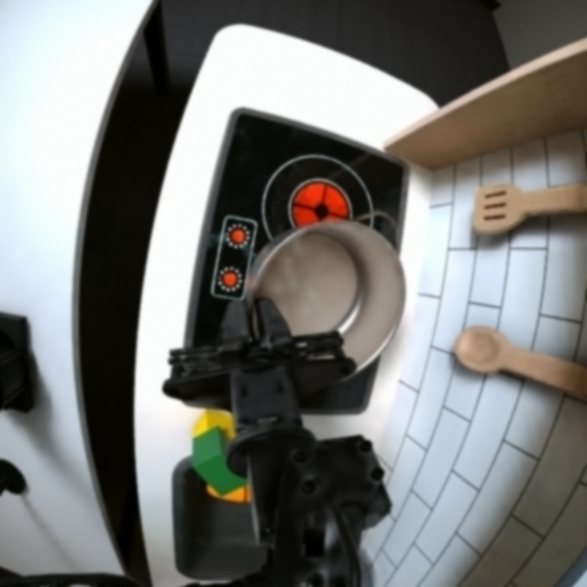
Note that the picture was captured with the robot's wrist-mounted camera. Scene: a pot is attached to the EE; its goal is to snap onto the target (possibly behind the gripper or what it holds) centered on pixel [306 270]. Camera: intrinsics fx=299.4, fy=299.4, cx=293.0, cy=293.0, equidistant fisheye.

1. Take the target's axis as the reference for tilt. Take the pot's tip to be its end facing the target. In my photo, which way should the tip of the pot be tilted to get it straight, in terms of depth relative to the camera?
Away from the camera
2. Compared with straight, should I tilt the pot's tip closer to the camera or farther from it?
Farther from the camera.
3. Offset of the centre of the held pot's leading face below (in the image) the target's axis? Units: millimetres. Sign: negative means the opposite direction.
+15.3
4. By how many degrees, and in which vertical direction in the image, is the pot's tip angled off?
11° up
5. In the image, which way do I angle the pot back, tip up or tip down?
Tip down
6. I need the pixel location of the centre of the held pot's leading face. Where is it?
(308, 289)
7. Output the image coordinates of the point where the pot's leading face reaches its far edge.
(359, 295)
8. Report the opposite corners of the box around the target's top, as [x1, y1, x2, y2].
[186, 112, 404, 409]
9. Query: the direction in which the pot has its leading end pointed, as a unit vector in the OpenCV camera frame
[-0.32, -0.29, 0.90]
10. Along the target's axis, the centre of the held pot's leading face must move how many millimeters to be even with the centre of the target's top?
Hard to tell from this far: about 2 to 29 mm. A closer look would help.
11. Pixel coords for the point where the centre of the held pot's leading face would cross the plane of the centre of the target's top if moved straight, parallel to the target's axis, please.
(302, 287)
